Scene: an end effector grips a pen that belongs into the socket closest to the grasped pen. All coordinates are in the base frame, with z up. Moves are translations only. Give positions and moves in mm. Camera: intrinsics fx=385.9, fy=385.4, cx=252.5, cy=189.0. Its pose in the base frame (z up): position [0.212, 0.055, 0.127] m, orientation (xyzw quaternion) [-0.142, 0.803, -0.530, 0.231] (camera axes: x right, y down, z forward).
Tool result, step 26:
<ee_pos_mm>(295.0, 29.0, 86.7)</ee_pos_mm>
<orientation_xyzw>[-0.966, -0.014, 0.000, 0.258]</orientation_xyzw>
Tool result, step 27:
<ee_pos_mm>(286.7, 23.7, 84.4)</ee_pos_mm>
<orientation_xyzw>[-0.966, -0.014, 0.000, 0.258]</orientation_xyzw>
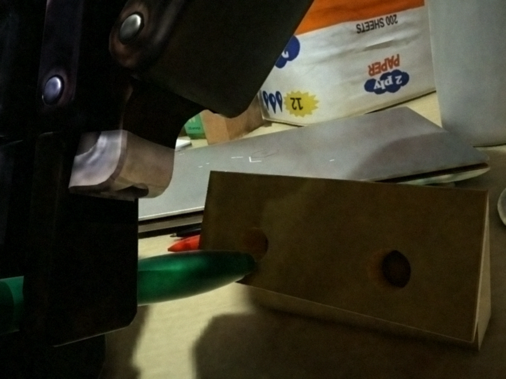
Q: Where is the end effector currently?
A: (286.7, 23.7, 84.4)

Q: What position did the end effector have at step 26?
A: (295.0, 29.0, 86.7)

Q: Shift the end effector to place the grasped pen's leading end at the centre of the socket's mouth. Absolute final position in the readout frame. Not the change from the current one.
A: (287.3, 16.7, 88.2)
